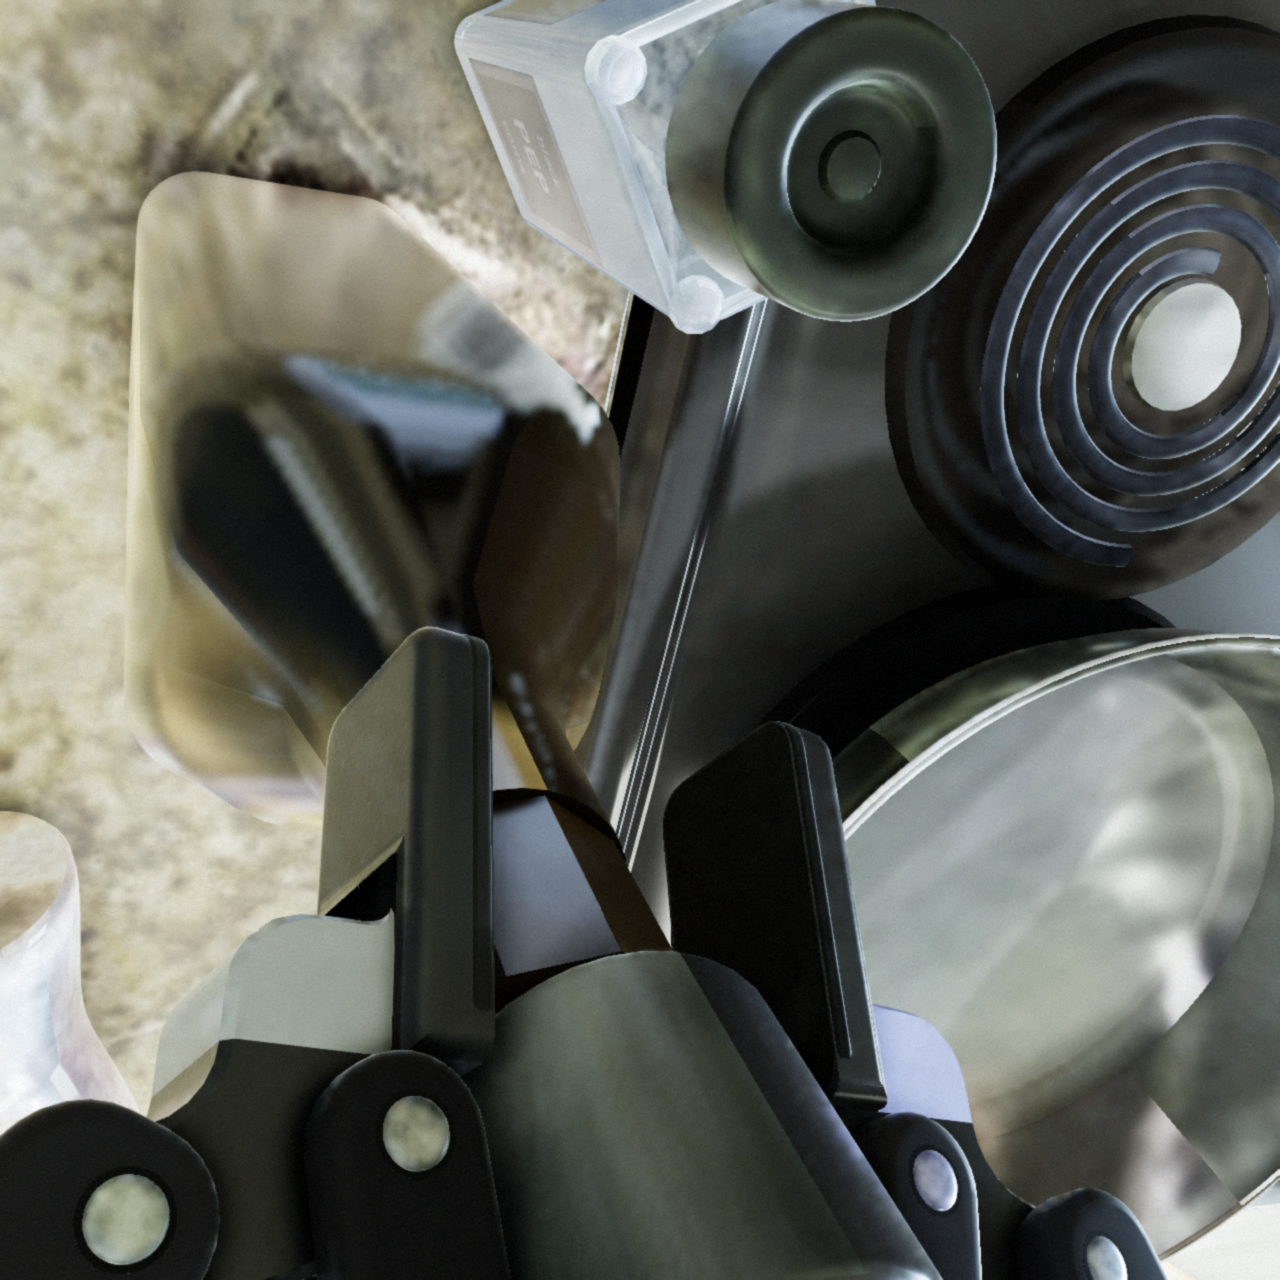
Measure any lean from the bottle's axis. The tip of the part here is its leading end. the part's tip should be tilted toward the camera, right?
no
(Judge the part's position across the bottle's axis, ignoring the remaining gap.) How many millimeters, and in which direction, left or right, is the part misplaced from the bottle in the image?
2.2 mm, right
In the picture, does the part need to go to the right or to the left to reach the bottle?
It needs to go to the left.
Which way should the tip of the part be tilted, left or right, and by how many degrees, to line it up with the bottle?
Right, 2 degrees
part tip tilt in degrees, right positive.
-2
